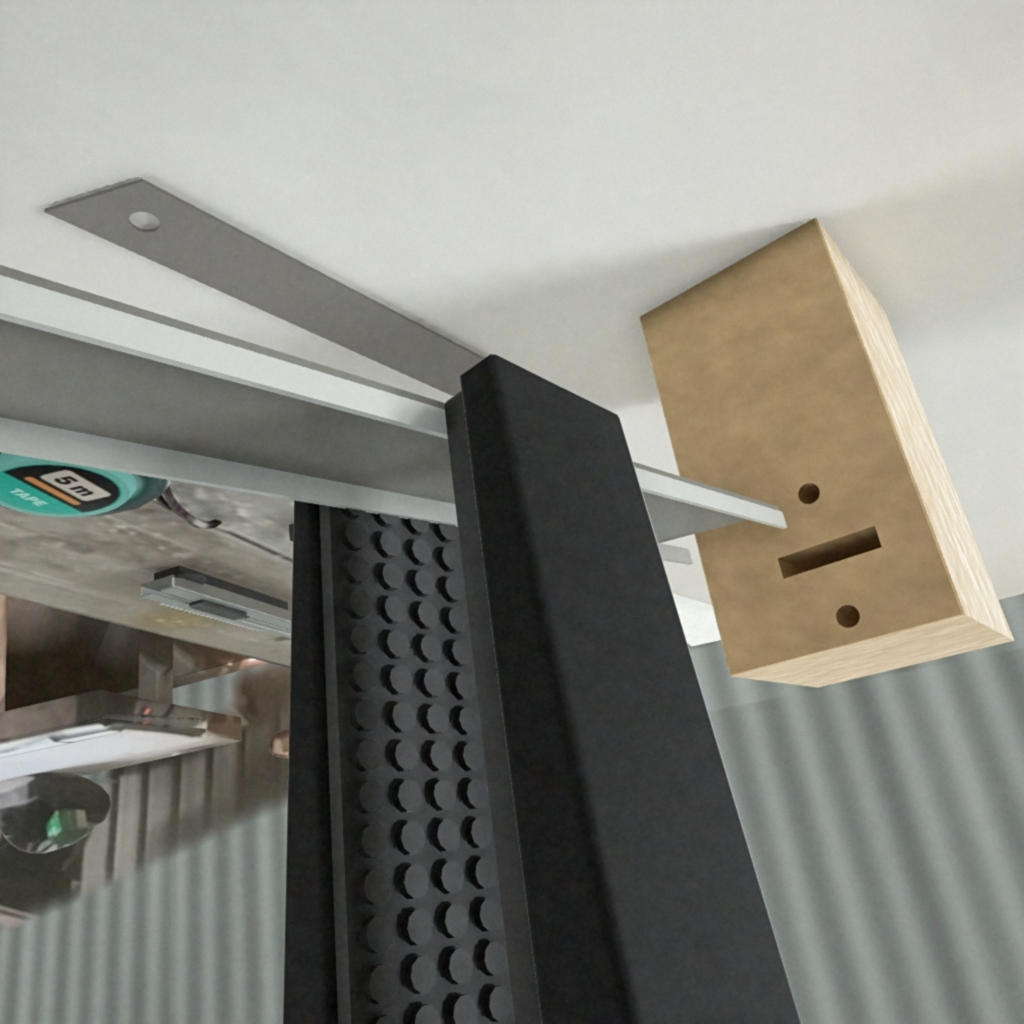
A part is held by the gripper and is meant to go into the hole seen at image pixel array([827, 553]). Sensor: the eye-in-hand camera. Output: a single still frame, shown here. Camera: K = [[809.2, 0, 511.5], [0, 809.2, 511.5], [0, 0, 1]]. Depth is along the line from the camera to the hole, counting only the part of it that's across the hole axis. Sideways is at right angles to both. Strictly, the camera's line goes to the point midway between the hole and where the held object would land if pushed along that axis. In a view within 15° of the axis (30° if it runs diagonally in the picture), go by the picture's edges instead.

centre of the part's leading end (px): (733, 537)
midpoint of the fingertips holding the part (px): (455, 479)
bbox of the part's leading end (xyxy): [687, 509, 784, 564]
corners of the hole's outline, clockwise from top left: (777, 558), (874, 525), (882, 547), (783, 578)
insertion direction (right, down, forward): [0.63, 0.21, 0.75]
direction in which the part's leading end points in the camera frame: [0.68, 0.13, 0.72]
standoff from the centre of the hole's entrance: 31.9 mm
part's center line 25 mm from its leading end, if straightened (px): (664, 507)
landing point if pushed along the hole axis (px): (799, 565)
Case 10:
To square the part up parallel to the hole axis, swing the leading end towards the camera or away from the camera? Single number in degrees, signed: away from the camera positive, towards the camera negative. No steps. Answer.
1
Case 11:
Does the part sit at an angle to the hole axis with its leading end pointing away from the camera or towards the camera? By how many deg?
1 deg towards
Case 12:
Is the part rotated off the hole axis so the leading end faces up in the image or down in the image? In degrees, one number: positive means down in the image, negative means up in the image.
-5
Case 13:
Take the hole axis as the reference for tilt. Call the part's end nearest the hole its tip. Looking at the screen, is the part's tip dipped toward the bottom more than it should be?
No
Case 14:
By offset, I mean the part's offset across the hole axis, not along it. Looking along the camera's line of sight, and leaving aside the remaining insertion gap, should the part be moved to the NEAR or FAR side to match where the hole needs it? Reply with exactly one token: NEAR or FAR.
NEAR
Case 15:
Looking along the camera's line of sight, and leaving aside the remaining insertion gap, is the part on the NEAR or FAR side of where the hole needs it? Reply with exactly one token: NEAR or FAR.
FAR
